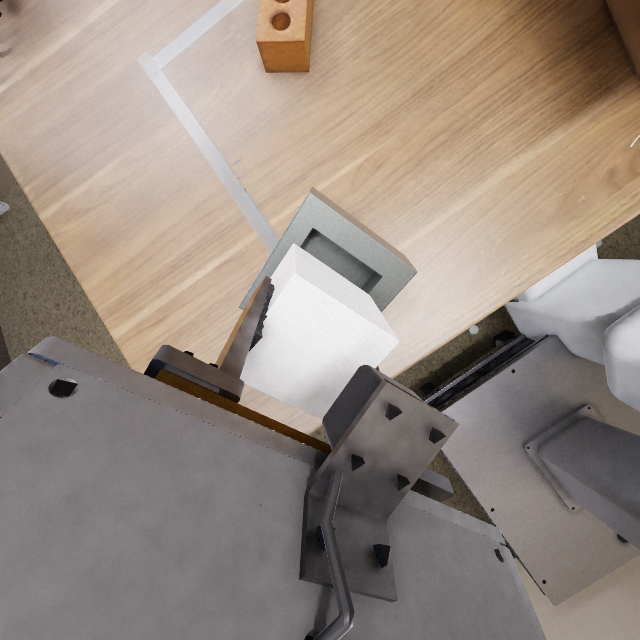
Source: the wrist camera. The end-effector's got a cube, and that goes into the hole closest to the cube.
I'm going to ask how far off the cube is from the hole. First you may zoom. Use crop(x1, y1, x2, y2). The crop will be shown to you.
crop(150, 190, 410, 450)
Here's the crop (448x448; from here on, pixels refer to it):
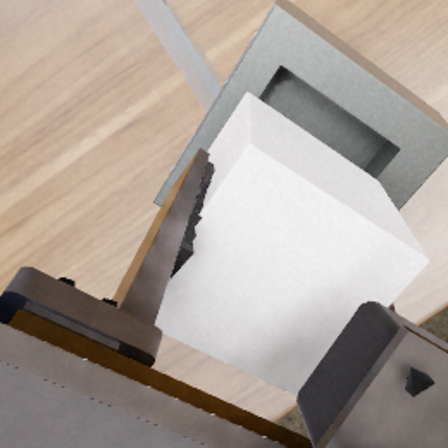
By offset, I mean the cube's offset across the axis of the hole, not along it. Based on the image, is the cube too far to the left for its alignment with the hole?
Yes
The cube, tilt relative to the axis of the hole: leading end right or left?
left
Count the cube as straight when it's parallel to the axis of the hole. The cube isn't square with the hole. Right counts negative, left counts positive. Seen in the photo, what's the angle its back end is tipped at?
-6°
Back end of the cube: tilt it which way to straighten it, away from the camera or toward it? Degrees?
Away from the camera, 3°
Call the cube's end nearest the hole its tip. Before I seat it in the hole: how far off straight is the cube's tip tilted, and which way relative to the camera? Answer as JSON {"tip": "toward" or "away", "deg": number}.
{"tip": "away", "deg": 3}
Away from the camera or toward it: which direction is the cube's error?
Away from the camera.
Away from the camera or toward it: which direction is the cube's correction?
Toward the camera.
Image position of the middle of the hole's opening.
(300, 165)
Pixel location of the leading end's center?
(269, 201)
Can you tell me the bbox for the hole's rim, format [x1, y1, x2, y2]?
[203, 64, 401, 249]
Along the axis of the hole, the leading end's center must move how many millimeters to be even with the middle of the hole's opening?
31.6 mm
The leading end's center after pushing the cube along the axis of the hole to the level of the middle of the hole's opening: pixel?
(273, 171)
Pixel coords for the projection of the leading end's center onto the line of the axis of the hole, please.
(299, 195)
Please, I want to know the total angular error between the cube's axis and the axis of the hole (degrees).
7°
